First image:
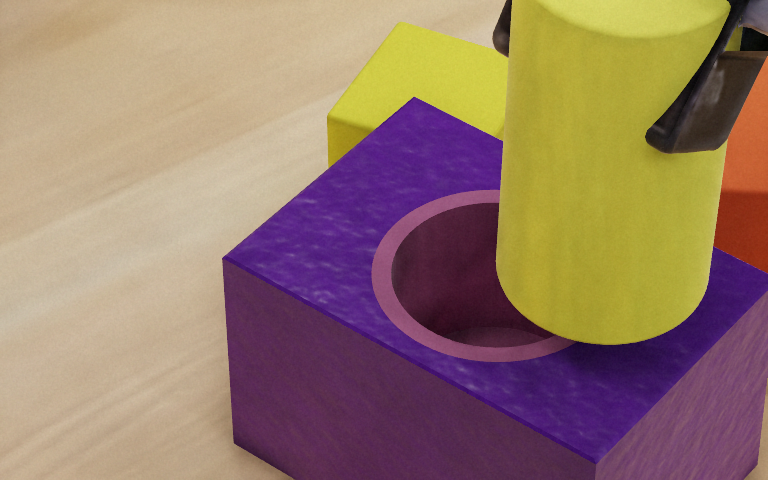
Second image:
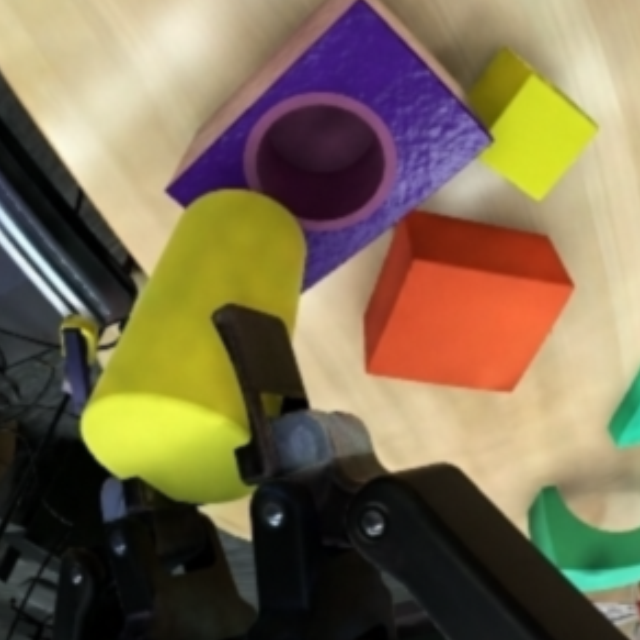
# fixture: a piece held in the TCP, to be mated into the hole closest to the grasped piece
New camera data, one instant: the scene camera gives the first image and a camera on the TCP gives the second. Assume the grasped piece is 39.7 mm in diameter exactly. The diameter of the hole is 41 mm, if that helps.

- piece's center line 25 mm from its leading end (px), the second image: (223, 298)
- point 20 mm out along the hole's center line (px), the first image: (497, 198)
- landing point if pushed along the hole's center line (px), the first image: (597, 349)
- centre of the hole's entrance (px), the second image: (320, 165)
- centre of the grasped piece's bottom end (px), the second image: (240, 244)
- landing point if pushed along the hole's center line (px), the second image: (249, 208)

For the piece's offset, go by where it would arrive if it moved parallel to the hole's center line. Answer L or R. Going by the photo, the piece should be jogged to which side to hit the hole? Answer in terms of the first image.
L

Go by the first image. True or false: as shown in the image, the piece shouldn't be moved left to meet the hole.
False

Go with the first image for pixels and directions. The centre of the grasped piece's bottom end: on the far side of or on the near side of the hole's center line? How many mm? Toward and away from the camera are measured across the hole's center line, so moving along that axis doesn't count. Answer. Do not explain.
19.7 mm to the near side

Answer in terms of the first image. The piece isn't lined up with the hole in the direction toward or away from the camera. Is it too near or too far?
Too near

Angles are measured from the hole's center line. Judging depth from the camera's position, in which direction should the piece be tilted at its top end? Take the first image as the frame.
Away from the camera's position

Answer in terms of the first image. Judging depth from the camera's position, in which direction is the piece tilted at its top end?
Toward the camera's position
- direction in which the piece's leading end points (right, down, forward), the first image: [-0.02, 0.70, 0.71]
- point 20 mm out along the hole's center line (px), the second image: (319, 197)

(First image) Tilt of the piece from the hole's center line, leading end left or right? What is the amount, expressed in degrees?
1° left

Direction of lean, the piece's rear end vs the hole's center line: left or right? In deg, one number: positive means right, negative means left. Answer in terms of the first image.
1
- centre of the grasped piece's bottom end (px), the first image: (601, 269)
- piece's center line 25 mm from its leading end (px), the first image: (611, 172)
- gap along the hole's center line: 21.0 mm
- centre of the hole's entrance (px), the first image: (495, 273)
